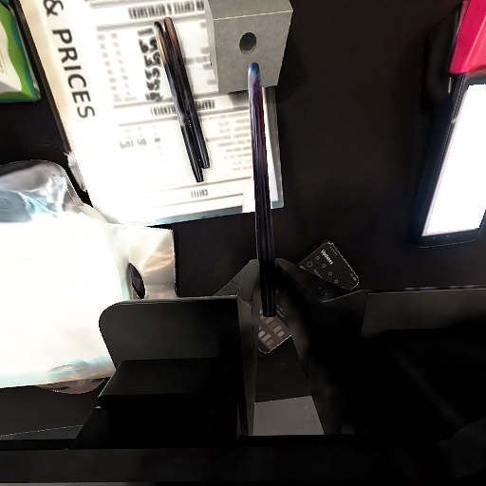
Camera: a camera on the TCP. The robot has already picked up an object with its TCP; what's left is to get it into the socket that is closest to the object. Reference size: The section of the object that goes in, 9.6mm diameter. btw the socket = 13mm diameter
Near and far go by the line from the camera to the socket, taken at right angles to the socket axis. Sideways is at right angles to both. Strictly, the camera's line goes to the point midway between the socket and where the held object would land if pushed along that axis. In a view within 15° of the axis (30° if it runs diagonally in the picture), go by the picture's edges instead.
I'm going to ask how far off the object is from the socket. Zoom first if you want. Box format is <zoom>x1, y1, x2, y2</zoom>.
<zoom>200, 20, 310, 130</zoom>
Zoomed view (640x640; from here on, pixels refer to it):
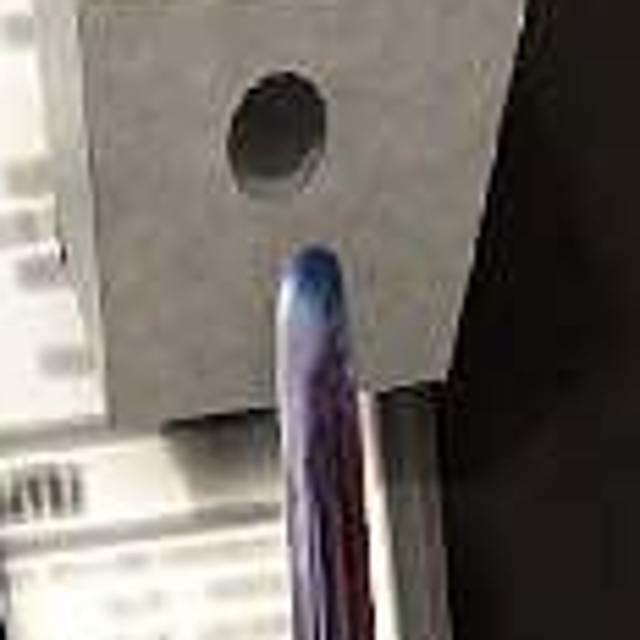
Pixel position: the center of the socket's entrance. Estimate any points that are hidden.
[277, 140]
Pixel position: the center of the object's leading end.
[311, 278]
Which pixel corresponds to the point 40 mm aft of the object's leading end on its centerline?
[330, 568]
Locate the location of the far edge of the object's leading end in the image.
[322, 310]
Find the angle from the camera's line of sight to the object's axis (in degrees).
38 degrees
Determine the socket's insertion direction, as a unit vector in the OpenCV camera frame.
[-0.23, -0.95, 0.20]
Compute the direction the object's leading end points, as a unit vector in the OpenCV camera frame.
[-0.04, -0.99, 0.17]
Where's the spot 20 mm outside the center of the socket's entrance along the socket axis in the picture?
[317, 265]
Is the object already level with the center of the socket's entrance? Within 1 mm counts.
No
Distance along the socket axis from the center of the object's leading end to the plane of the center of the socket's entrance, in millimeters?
18.7 mm
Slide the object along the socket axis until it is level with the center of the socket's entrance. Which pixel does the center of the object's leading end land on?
[275, 163]
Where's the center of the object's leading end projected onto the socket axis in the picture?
[315, 257]
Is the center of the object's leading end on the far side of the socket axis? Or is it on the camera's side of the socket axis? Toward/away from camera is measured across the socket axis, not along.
Far side
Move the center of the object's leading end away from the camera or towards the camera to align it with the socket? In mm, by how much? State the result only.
Towards, 2.0 mm
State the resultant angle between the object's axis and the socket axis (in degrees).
11 degrees
